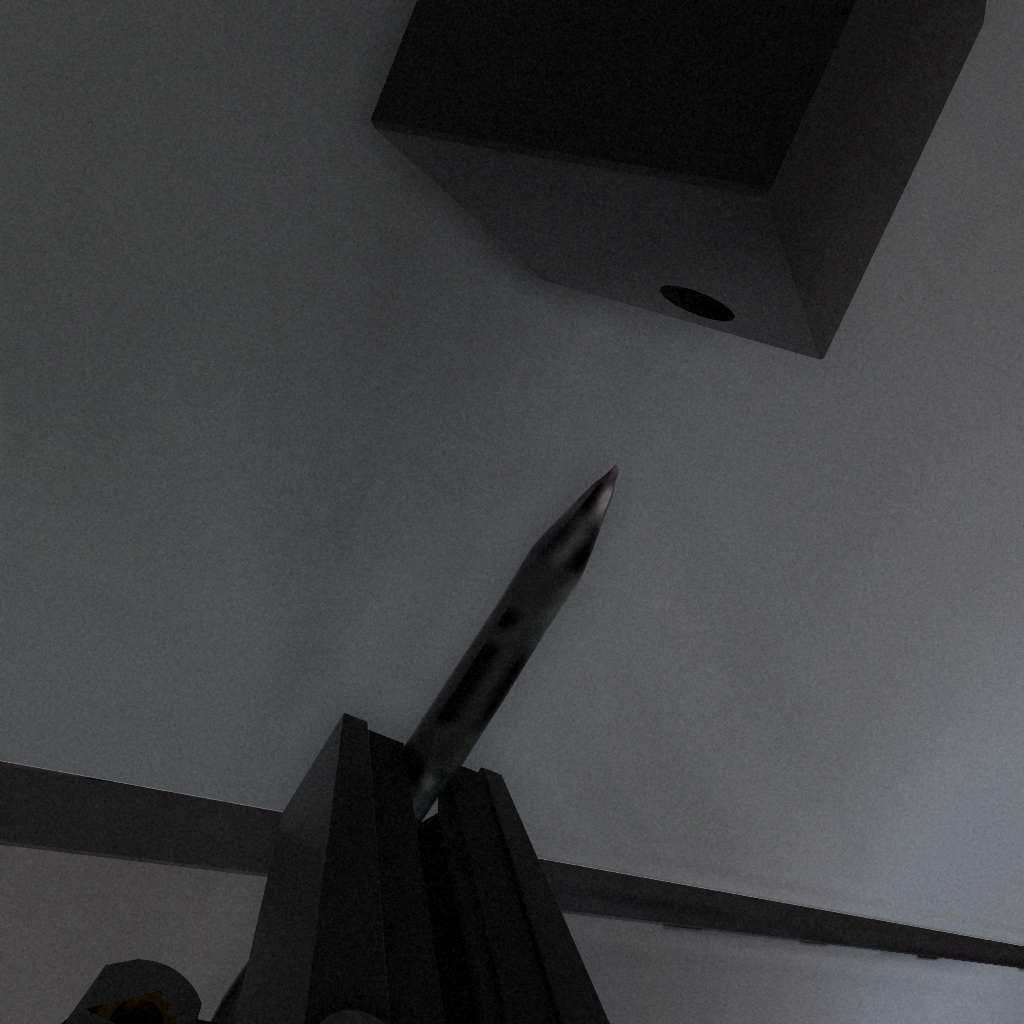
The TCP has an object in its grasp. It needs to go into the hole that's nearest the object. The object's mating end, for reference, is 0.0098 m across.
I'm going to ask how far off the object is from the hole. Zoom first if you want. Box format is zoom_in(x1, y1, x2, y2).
zoom_in(420, 210, 930, 720)
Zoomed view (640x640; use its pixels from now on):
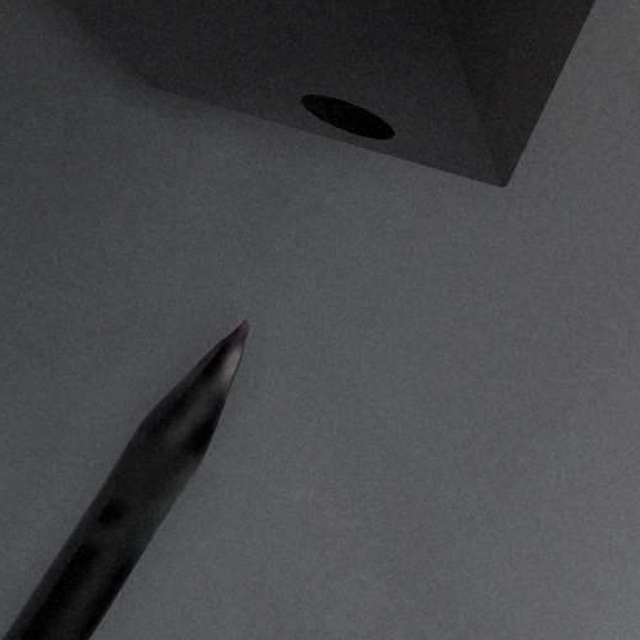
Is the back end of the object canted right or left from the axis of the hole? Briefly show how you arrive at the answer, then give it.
Leading end at (248, 321)
30 mm back along its center line: (127, 508)
If it were straight, that would be at (156, 525)
The difference has a component of 33.2 px left
At about 7.41 px/mm, that's 33.2 / 7.41 = 4.5 mm
Its back end leans asin(4.5 / 30) = 9° that way, so its leading end points right
=> left
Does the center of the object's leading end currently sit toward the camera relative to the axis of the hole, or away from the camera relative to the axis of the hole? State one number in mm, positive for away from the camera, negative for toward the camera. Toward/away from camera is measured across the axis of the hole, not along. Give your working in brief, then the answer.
Leading end at (248, 321), hole at (347, 117)
Gap along the axis ≈ 28.0 mm
Pushed straight in, it lands at (339, 121)
Its miss has a component of 6.5 px away from the camera
Scale that way ≈ 2.17 px/mm
Offset = 6.5 / 2.17 = 3.0 mm
=> 3.0
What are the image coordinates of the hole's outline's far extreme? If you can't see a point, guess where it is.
(341, 129)
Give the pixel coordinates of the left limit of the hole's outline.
(300, 98)
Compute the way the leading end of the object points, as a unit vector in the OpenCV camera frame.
[0.53, -0.84, -0.12]
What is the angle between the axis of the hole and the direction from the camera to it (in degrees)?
75 degrees
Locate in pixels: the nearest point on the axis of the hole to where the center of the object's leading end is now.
(254, 323)
